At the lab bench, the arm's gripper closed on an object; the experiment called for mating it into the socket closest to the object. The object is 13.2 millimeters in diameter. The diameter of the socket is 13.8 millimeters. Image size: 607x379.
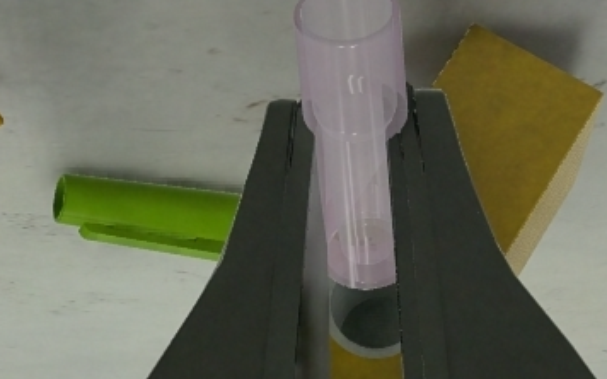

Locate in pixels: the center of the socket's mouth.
(376, 303)

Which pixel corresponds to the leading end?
(367, 250)

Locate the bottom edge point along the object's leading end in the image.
(366, 290)

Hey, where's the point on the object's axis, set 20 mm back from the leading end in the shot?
(358, 141)

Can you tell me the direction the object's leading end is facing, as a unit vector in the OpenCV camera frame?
[0.05, 0.69, 0.72]

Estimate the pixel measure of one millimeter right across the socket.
6.6

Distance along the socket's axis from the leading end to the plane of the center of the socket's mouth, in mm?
Unclear when looking along the axis: probably 21 to 41 mm. A side view would settle it.

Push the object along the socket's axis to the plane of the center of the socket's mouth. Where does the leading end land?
(375, 303)

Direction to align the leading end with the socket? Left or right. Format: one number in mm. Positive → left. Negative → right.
-0.1

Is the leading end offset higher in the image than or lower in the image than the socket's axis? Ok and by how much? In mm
0.0 mm

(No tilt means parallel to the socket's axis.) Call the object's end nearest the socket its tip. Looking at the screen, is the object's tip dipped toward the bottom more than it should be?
Yes

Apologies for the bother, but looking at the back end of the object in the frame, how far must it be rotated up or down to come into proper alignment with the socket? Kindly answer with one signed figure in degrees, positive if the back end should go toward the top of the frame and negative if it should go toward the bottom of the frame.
-25°

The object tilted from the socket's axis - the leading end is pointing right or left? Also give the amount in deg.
1° right
